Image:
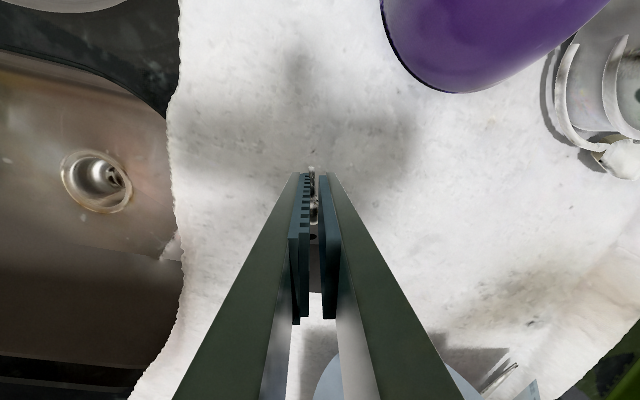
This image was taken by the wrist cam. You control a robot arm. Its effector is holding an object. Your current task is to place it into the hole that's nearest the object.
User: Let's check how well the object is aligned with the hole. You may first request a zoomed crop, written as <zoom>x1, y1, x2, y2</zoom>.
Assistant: <zoom>240, 140, 370, 270</zoom>
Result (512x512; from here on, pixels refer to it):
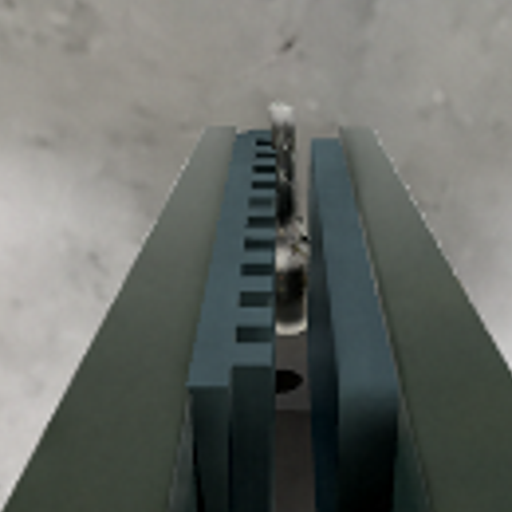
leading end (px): (287, 321)
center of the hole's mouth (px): (276, 381)
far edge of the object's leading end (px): (286, 304)
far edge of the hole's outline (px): (276, 368)
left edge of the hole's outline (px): (250, 382)
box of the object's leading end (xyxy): [262, 304, 312, 339]
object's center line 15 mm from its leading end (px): (284, 211)
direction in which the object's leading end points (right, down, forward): [0.00, 0.79, 0.61]
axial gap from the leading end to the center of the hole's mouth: 10.9 mm
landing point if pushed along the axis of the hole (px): (292, 408)

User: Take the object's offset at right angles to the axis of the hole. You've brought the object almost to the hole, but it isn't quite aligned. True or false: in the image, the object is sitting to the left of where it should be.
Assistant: False

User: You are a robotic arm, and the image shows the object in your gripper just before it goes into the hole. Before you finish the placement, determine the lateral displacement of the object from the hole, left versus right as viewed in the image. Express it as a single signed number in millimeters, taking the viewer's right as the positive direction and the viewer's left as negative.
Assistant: +1.6 mm

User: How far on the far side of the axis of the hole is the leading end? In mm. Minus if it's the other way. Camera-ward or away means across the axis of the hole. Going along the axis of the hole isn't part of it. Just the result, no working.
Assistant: -7.0

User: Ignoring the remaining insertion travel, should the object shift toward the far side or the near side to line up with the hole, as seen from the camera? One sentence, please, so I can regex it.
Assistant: It should shift toward the far side.

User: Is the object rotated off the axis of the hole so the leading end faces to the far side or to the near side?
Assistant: far side
